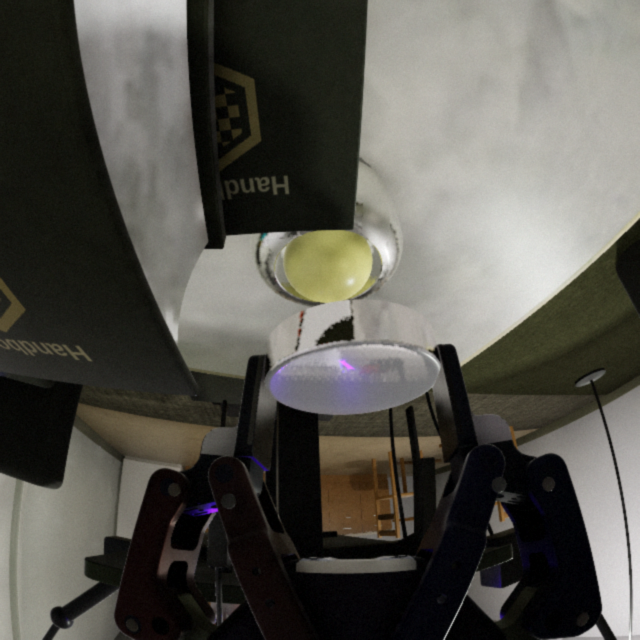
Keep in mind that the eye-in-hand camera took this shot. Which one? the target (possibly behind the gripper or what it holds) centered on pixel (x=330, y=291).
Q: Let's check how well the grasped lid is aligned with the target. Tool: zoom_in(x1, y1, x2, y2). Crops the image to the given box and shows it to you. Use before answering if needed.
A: zoom_in(220, 210, 500, 490)
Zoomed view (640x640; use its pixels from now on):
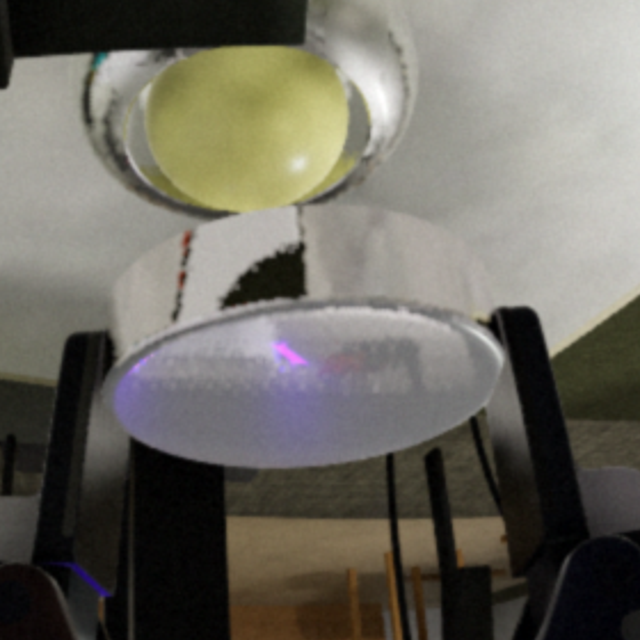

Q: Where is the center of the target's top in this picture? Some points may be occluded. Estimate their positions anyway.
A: (251, 186)

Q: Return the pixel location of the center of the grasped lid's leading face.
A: (299, 323)

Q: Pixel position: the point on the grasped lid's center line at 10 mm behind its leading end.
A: (304, 378)

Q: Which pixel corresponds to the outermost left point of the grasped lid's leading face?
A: (111, 336)

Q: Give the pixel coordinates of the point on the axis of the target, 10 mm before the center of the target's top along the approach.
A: (254, 227)

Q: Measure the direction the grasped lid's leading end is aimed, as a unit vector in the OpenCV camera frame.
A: [-0.03, -0.82, 0.57]

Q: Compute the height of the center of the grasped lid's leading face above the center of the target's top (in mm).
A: 32.2

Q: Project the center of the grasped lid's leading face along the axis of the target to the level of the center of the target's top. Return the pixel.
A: (284, 174)

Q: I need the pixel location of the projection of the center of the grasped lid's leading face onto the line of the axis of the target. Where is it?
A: (262, 334)

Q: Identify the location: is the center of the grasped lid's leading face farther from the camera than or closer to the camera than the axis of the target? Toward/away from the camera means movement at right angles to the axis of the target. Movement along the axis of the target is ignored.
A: Closer

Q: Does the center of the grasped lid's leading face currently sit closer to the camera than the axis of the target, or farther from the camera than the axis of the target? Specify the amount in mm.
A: 2.7 mm closer
